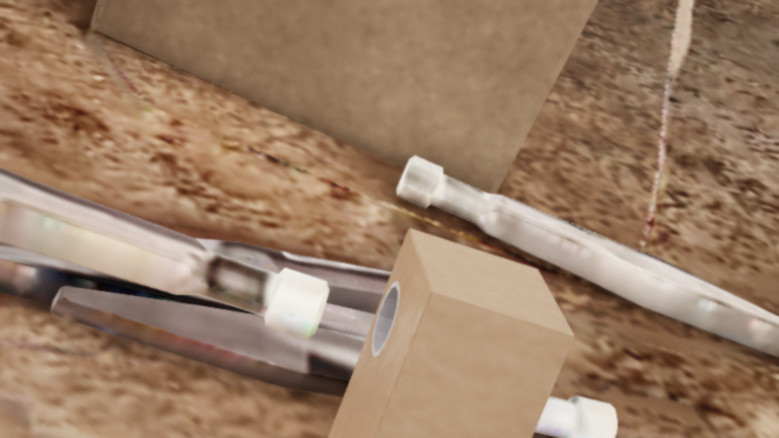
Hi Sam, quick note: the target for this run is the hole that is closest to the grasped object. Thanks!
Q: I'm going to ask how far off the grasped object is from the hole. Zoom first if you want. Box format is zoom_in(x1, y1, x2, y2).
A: zoom_in(110, 68, 480, 438)
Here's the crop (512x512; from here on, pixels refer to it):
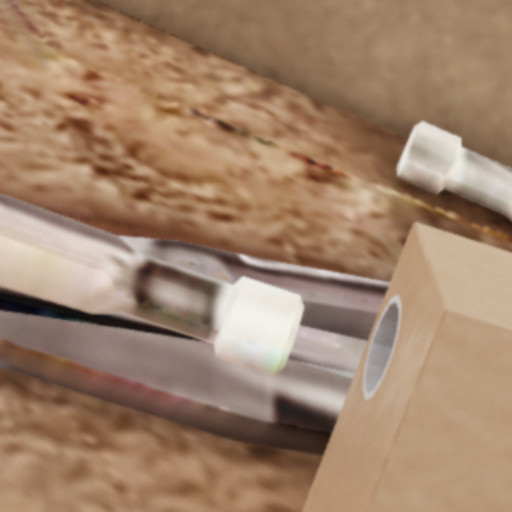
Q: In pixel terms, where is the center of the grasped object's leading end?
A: (293, 337)
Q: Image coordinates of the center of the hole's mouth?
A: (381, 347)
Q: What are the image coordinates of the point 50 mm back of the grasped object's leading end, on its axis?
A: (92, 271)
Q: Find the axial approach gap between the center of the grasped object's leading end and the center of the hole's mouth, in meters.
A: 0.0200 m
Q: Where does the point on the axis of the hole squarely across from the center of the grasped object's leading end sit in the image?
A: (302, 322)
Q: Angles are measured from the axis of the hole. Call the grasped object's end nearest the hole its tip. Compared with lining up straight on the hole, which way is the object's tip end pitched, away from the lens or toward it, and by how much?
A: Toward the lens, 8°
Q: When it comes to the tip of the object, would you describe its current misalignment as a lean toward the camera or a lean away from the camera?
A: Toward
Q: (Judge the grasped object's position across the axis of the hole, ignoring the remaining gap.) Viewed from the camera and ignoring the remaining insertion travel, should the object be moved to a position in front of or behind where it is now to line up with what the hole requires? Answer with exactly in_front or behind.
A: in_front
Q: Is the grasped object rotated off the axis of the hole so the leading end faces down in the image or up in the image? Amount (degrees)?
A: down, 1°
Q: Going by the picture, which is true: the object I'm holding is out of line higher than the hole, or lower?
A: lower
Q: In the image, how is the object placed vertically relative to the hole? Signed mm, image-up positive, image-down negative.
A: -4.0 mm
